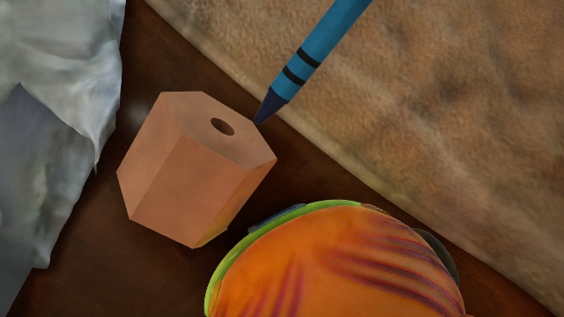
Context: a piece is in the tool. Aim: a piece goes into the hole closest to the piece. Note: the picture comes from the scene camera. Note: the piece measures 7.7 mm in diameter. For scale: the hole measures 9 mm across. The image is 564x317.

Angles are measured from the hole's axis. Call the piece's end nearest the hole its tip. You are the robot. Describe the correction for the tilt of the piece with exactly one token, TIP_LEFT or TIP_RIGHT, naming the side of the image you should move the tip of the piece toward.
TIP_RIGHT
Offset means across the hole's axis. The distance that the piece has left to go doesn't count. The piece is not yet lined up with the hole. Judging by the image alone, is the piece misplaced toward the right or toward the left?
Toward the right
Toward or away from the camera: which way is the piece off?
Toward the camera
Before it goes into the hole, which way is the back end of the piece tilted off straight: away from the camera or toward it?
The back end is tilted 4° toward the camera.
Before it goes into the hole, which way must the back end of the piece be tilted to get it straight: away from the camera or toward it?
The back end must be tilted 4° away from the camera.
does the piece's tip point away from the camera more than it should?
yes
